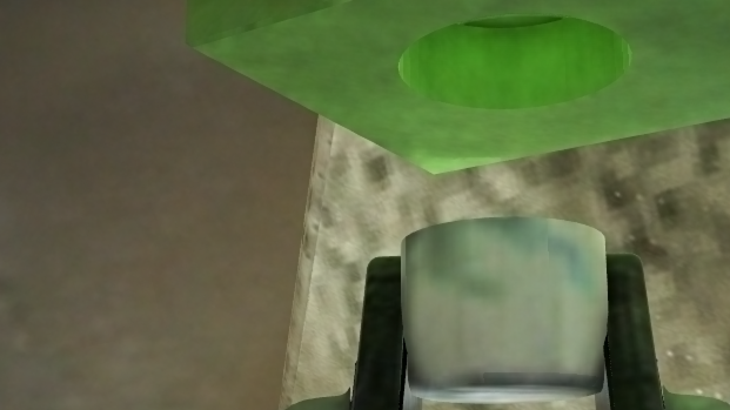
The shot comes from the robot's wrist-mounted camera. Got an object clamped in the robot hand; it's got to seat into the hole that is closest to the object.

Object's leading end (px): (502, 244)
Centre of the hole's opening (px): (514, 66)
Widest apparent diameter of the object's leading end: 204 px
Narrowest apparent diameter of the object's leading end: 50 px
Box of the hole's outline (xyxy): [398, 13, 631, 109]
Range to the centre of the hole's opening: 14.9 cm
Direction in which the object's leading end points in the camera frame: [-0.01, -0.97, 0.24]
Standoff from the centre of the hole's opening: 21.6 mm
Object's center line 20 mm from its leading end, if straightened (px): (506, 376)
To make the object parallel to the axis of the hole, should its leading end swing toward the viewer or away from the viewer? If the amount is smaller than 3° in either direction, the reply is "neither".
neither
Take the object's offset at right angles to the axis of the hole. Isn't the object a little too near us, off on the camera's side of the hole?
No
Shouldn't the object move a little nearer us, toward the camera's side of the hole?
Yes
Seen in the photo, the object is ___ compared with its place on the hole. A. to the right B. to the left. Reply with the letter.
B
